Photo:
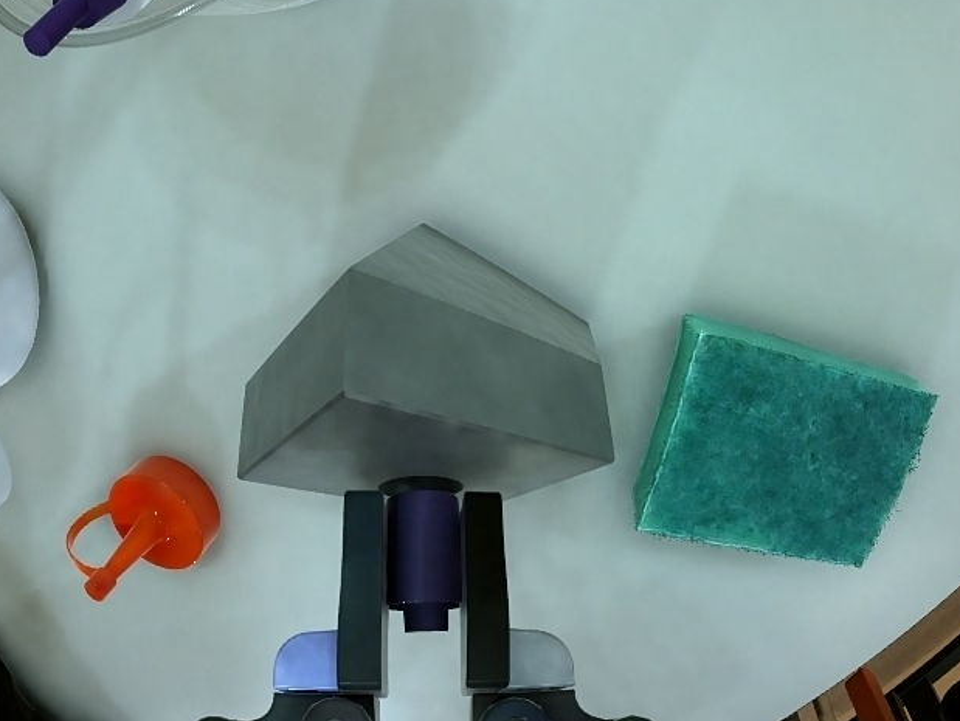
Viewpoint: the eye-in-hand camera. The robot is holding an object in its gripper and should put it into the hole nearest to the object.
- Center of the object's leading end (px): [422, 499]
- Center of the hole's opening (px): [420, 488]
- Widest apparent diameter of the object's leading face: 73 px
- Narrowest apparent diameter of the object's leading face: 20 px
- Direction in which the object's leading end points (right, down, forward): [-0.04, -0.93, 0.37]
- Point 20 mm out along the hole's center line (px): [422, 579]
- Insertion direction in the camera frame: [-0.03, -0.93, 0.36]
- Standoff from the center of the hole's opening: 3 mm
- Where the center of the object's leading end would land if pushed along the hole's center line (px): [422, 485]
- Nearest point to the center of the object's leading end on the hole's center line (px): [420, 502]
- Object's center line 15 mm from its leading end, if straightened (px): [423, 569]
